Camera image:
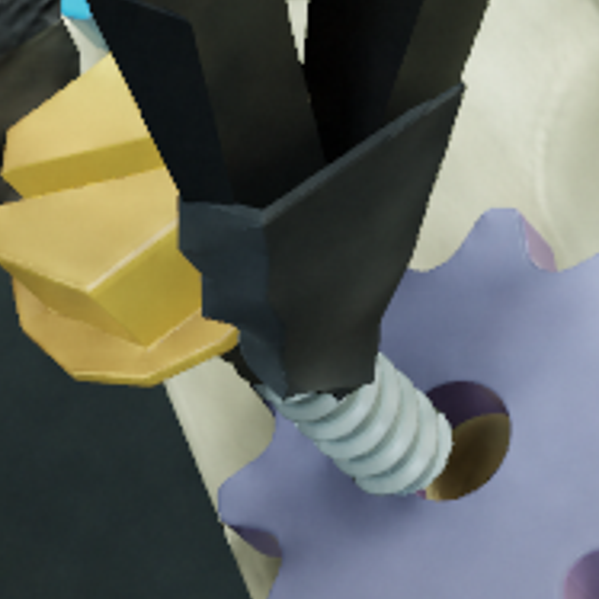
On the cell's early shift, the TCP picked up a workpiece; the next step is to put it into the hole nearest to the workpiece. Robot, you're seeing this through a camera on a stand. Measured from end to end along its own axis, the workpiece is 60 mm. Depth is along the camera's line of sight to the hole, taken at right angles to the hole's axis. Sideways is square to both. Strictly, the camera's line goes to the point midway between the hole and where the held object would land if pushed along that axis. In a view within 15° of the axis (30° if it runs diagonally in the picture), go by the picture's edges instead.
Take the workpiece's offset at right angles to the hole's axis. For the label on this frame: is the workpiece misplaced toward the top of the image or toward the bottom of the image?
Bottom
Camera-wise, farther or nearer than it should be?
Farther
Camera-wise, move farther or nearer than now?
Nearer
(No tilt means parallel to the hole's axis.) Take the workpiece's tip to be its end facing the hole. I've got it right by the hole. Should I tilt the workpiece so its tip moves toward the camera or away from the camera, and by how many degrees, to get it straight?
Tip away from the camera, 7°
